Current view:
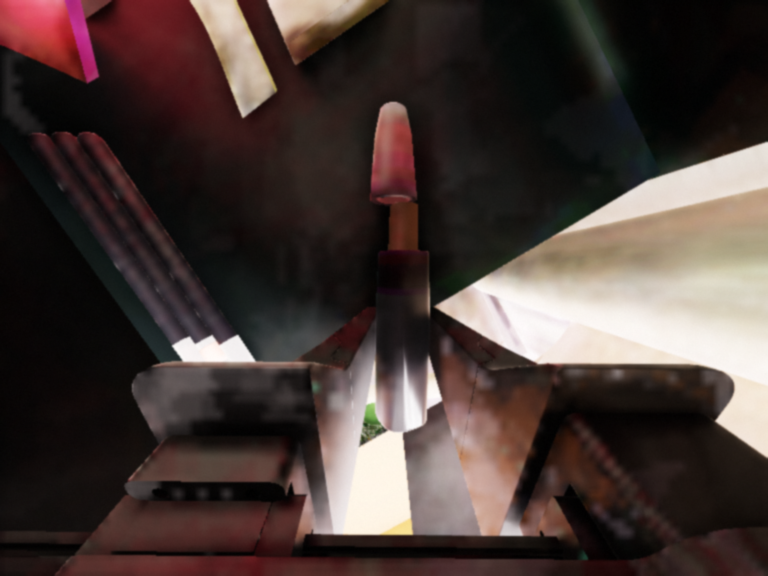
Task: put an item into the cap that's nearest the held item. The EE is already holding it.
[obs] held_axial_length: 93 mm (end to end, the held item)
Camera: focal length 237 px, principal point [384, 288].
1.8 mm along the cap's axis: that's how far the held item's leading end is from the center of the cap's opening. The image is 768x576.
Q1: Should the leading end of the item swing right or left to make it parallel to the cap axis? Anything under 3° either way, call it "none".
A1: none
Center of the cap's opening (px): [393, 200]
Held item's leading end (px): [403, 204]
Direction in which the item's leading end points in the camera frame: [0.01, -1.00, -0.08]
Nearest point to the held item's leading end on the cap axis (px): [393, 205]
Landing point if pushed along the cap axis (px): [403, 200]
